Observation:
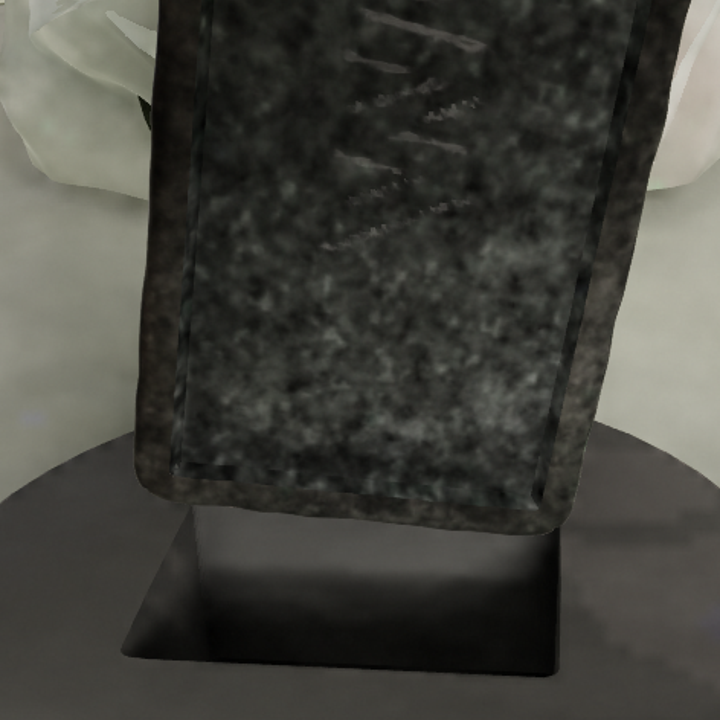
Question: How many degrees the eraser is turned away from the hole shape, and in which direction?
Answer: 8° counterclockwise

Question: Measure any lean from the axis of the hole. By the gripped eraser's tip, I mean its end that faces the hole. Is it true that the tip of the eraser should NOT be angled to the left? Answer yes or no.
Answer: yes
